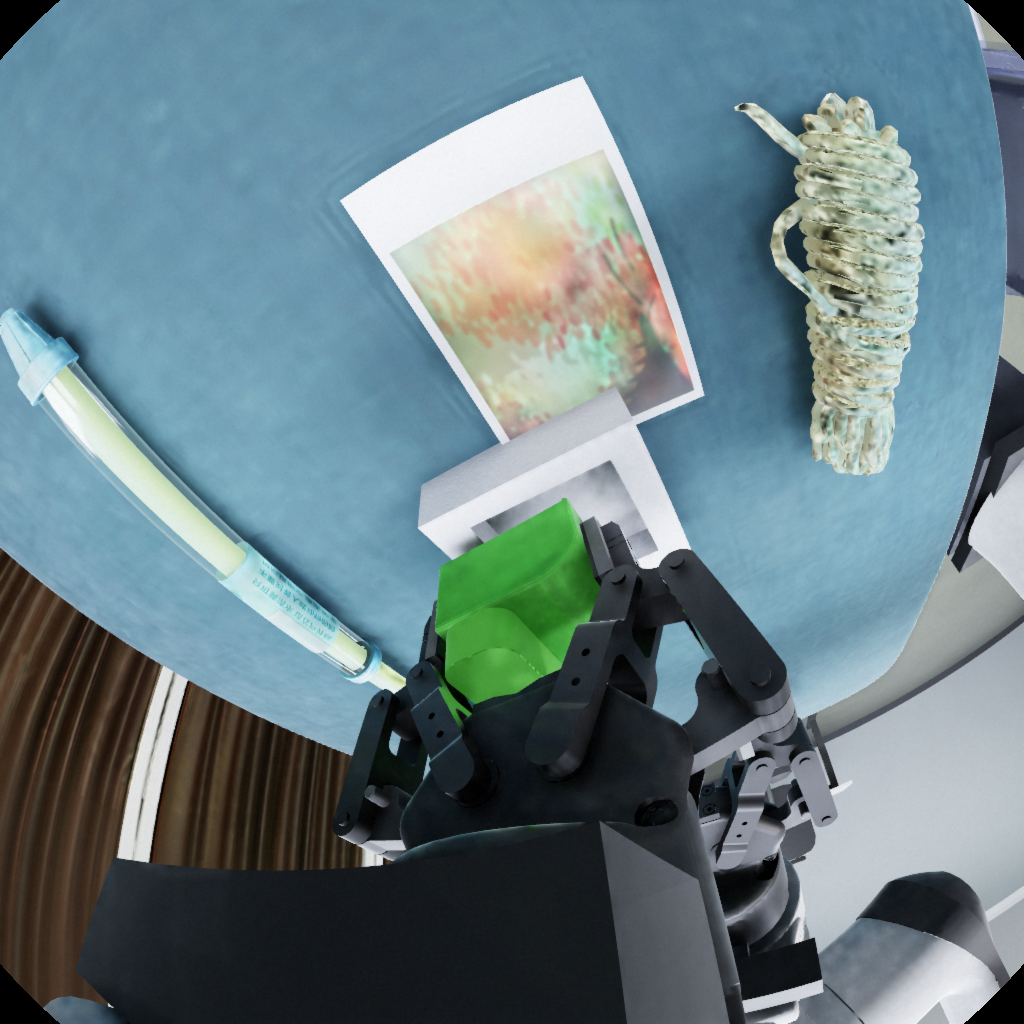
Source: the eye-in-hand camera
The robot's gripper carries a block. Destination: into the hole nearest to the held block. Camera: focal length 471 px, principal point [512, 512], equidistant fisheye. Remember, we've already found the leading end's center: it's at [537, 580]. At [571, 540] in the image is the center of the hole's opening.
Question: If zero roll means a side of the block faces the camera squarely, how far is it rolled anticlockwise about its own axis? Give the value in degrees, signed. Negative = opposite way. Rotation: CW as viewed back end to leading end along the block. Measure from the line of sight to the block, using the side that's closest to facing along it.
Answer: 23

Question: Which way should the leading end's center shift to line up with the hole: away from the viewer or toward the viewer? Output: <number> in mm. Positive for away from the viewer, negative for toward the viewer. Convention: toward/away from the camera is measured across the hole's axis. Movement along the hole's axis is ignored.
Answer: -7.3

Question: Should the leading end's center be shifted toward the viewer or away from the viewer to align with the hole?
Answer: toward

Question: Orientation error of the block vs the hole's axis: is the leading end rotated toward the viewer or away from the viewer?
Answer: away

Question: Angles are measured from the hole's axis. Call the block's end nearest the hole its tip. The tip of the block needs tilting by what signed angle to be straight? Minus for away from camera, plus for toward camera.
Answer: +11°

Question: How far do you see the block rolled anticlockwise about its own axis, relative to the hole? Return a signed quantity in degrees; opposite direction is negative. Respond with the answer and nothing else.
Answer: 1

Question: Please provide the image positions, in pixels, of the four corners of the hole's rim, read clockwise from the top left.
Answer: [469, 527], [610, 459], [658, 550], [541, 600]

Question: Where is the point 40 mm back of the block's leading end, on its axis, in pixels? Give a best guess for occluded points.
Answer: [548, 648]

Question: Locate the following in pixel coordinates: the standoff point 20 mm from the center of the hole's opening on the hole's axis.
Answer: [579, 574]

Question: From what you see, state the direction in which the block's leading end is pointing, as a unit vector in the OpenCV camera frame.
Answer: [-0.06, -0.53, 0.84]
